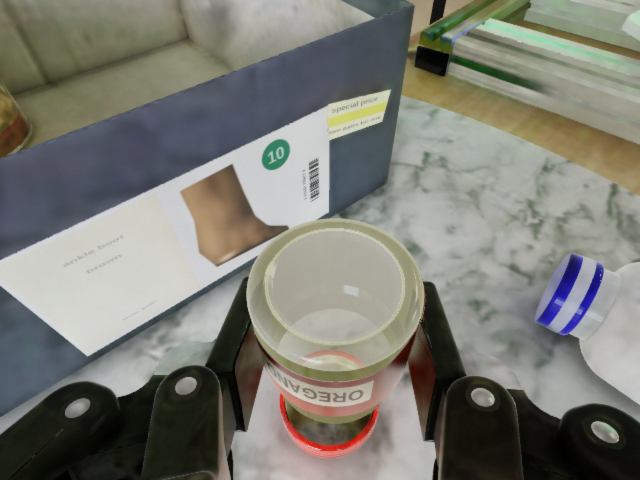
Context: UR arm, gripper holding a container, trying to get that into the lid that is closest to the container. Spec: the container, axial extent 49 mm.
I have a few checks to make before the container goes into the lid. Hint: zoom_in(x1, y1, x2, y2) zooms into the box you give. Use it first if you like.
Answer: zoom_in(190, 150, 520, 480)
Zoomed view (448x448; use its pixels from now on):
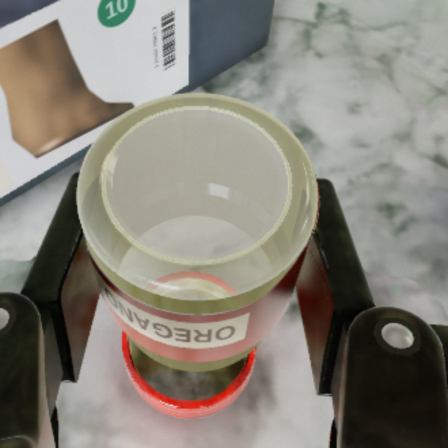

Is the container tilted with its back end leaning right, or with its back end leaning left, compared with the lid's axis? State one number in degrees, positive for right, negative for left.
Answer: 0

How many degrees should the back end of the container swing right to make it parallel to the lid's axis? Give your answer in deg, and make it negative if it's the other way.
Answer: 0

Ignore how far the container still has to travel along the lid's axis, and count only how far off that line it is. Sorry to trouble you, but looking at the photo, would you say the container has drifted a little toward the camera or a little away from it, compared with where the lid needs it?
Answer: toward

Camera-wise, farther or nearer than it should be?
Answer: Nearer
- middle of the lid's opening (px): (189, 333)
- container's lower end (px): (195, 286)
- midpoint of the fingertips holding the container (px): (197, 205)
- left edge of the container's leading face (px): (115, 286)
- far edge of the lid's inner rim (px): (189, 274)
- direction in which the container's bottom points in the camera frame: [0.03, 0.64, 0.76]
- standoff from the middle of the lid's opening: 48.4 mm
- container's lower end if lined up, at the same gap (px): (188, 268)
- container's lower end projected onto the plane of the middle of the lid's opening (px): (195, 348)
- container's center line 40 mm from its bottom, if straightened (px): (196, 201)
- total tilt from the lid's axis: 0 degrees
